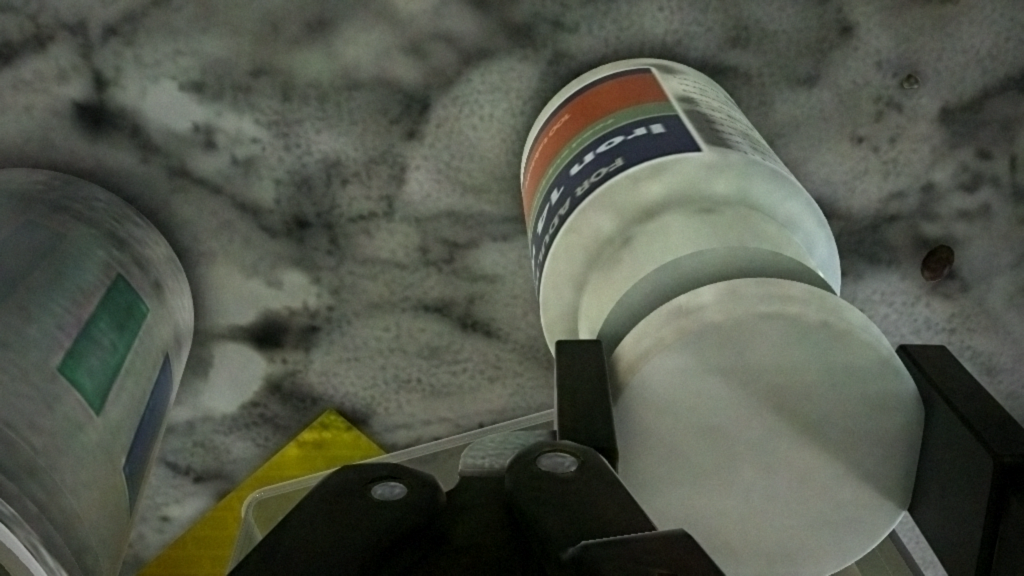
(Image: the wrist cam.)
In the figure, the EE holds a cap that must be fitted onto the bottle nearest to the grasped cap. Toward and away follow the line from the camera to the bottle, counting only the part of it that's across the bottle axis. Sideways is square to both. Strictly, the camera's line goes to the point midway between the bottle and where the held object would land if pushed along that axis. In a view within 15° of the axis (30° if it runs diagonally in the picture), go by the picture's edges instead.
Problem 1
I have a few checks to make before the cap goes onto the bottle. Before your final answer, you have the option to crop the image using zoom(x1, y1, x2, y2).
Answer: zoom(420, 40, 880, 500)
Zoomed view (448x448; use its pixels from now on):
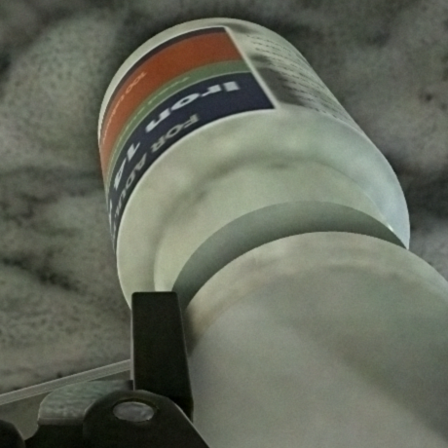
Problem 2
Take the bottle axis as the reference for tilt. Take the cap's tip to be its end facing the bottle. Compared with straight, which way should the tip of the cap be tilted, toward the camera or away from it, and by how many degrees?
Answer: Toward the camera, 4°
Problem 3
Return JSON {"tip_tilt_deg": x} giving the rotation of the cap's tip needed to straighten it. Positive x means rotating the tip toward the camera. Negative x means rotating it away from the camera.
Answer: {"tip_tilt_deg": 4}
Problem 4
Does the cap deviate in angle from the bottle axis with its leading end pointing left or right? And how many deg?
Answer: right, 3°
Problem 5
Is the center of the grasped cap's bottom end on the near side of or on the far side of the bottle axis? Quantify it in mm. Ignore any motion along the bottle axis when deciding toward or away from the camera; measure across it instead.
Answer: far side, 5.6 mm
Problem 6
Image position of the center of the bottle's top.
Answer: x=294, y=320
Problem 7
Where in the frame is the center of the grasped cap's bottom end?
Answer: x=319, y=371
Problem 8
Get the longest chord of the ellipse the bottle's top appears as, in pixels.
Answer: 262 px
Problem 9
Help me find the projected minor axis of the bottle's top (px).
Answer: 218 px
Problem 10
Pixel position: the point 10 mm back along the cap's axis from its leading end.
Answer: x=330, y=406
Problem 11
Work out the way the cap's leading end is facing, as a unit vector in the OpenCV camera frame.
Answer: [0.03, -0.39, 0.92]
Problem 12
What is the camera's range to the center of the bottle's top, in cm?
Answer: 17.3 cm
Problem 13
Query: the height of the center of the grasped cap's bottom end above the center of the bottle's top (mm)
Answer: 7.1 mm
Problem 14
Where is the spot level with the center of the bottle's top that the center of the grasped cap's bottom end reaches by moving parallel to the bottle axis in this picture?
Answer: x=308, y=347
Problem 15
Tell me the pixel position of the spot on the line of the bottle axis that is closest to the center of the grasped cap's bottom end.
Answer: x=304, y=343
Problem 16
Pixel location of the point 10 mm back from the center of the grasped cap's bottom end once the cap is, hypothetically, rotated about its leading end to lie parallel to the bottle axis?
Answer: x=335, y=408
